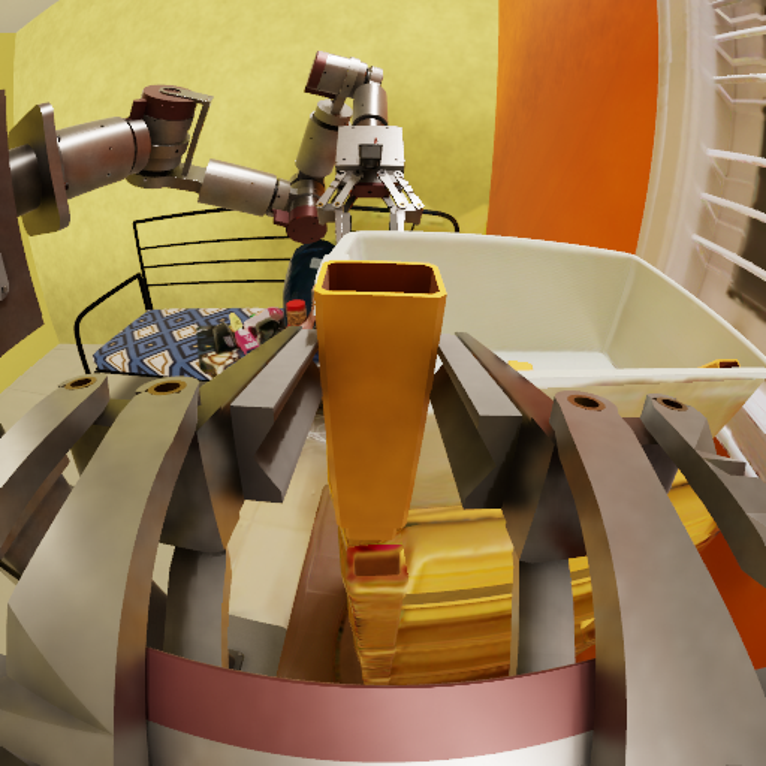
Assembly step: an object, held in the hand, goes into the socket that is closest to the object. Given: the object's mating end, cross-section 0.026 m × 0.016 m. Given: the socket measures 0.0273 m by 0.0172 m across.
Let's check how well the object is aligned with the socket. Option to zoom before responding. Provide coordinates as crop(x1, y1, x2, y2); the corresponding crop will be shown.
crop(220, 390, 460, 630)
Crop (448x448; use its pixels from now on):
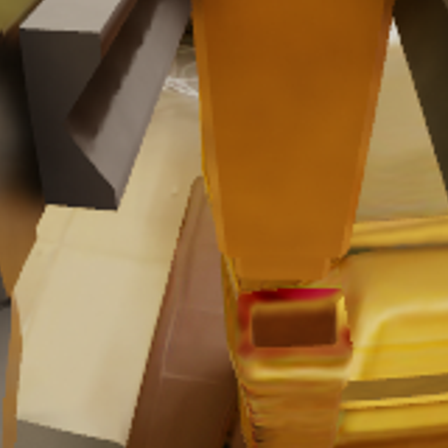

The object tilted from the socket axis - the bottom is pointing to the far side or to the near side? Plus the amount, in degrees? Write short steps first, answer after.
If it were straight, the object would be seen about 34° from end-on
It's seen about 27° from end-on
Its top leans 34 - 27 = 7° to the near side, so its bottom points to the far side
Answer: 7° to the far side

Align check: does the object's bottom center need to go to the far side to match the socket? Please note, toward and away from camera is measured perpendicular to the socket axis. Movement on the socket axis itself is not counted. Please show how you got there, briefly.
Bottom at (282, 254), socket at (293, 323)
Gap along the axis ≈ 30.1 mm
Pushed straight in, it lands at (282, 305)
Its miss has a component of 17.9 px to the far side
Scale that way ≈ 2.66 px/mm
Offset = 17.9 / 2.66 = 6.7 mm
Answer: no
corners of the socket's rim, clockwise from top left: (250, 301), (335, 299), (339, 345), (250, 347)
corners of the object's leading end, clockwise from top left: (238, 229), (326, 231), (328, 279), (235, 278)
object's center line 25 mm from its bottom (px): (283, 211)
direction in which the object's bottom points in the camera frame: [-0.04, 0.75, 0.66]
